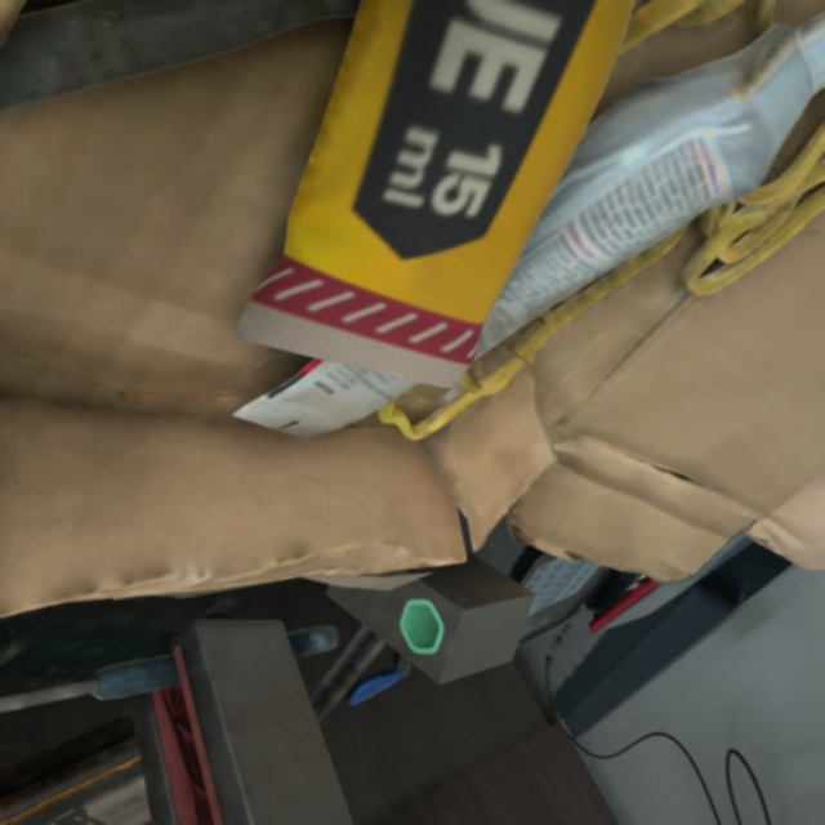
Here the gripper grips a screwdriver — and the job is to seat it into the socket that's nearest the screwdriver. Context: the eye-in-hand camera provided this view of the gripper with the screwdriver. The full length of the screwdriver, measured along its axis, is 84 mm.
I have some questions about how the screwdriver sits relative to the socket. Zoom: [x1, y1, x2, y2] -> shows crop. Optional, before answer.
[240, 440, 540, 740]
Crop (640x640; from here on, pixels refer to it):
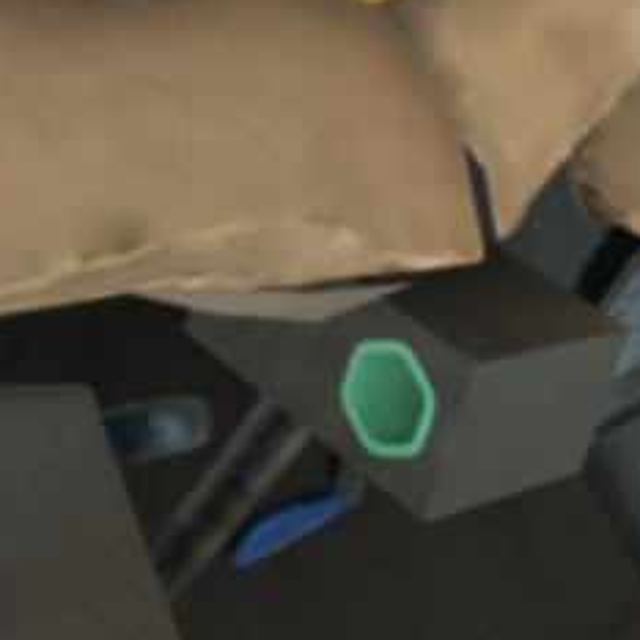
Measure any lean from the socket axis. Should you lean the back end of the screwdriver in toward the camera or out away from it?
away
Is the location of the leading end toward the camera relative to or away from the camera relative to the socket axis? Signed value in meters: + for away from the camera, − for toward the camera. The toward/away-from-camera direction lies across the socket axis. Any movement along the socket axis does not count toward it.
-0.0047
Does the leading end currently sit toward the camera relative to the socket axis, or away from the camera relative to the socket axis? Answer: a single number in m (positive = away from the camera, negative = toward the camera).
-0.0047
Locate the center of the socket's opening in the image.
[387, 398]
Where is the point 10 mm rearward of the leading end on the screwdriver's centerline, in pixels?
[124, 434]
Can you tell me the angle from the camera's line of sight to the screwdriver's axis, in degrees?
42°
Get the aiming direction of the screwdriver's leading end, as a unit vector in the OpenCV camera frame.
[0.58, 0.10, 0.81]
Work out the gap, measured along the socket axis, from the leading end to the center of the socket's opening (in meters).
0.0316 m
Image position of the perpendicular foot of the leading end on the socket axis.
[170, 448]
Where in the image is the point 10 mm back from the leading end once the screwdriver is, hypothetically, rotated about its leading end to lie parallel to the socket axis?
[116, 437]
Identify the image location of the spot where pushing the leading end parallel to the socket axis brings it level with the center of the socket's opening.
[414, 372]
